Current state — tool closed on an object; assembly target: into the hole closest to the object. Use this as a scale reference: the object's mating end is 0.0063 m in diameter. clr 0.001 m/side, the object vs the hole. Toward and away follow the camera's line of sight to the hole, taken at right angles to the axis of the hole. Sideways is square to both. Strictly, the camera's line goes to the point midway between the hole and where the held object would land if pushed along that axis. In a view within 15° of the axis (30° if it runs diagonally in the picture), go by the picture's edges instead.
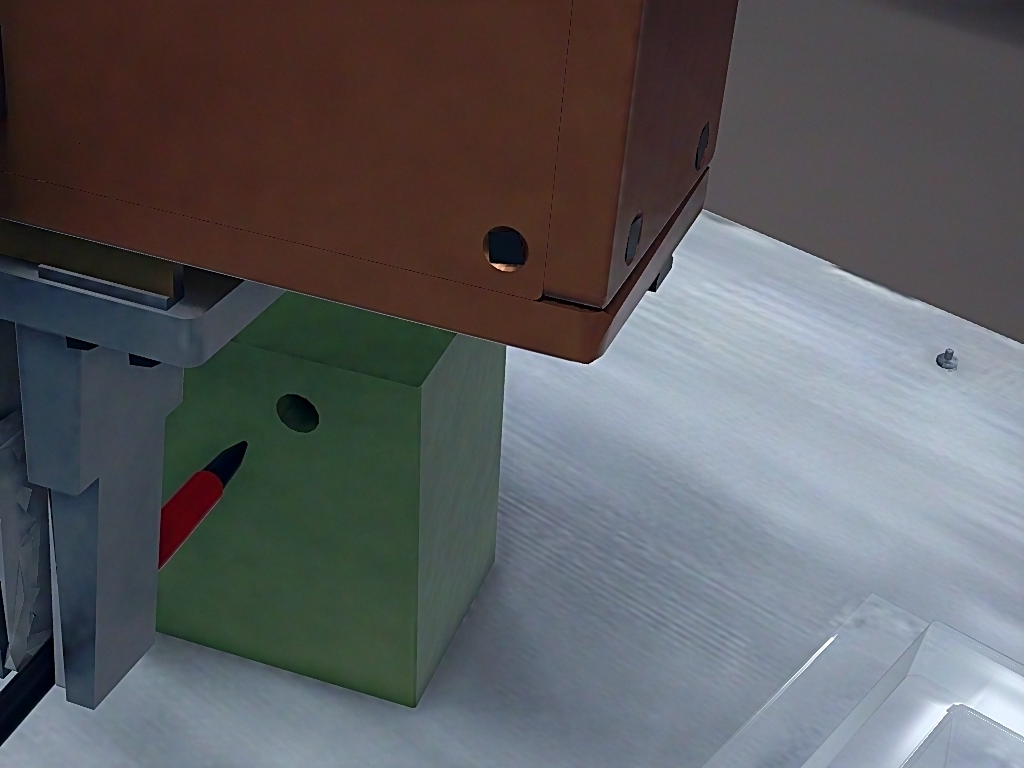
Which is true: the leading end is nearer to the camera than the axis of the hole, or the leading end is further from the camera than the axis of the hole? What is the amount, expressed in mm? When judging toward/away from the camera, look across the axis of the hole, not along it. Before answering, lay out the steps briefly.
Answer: Leading end at (244, 443), hole at (297, 413)
Gap along the axis ≈ 14.3 mm
Pushed straight in, it lands at (281, 397)
Its miss has a component of 3.1 px nearer to the camera
Scale that way ≈ 4.08 px/mm
Offset = 3.1 / 4.08 = 0.8 mm
Answer: nearer, 0.8 mm

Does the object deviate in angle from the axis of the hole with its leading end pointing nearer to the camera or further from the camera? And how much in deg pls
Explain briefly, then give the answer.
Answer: Leading end at (244, 443)
50 mm back along its center line: (78, 630)
If it were straight, that would be at (87, 640)
The difference has a component of 2.8 px nearer to the camera
At about 4.13 px/mm, that's 2.8 / 4.13 = 0.7 mm
Its back end leans asin(0.7 / 50) = 1° that way, so its leading end points further from the camera
Answer: further, 1°

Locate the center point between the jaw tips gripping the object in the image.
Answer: (67, 651)

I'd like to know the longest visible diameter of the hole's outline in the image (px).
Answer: 47 px

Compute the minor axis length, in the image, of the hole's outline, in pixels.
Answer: 33 px

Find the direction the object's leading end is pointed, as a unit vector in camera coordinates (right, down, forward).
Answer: [0.35, -0.51, 0.79]

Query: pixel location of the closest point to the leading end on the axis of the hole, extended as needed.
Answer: (261, 460)
